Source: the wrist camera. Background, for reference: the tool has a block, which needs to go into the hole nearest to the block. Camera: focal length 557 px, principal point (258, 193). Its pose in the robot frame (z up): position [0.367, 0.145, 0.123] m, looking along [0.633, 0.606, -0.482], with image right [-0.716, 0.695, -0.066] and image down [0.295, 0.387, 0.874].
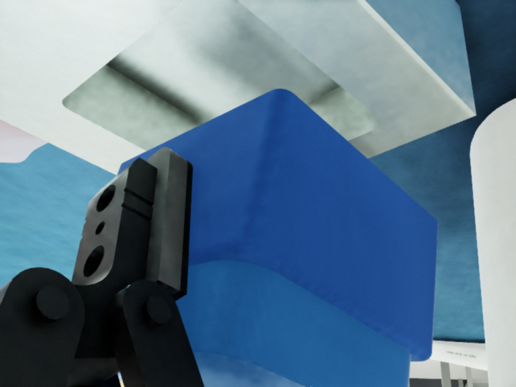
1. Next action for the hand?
Swing the block's back end 8° right, pivoting on its leading end. Shift the block 17.3 mm left and 5.0 mm toward the camera. Then slide it straight in.
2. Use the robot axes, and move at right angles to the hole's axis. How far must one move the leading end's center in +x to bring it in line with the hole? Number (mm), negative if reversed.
7.9
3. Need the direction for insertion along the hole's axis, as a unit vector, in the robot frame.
[0.00, 0.00, -1.00]
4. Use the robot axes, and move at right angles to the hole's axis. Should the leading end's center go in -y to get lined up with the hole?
yes
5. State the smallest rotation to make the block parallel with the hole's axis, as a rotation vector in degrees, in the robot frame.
[-6, -5, 0]
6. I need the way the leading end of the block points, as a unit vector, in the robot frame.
[-0.09, 0.10, -0.99]
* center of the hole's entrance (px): (220, 113)
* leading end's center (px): (275, 193)
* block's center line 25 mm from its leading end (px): (257, 277)
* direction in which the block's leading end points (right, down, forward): [0.20, -0.85, 0.49]
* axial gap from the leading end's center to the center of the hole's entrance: 21.7 mm
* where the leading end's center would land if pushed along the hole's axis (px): (279, 129)
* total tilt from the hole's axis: 8°
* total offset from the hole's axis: 18.0 mm
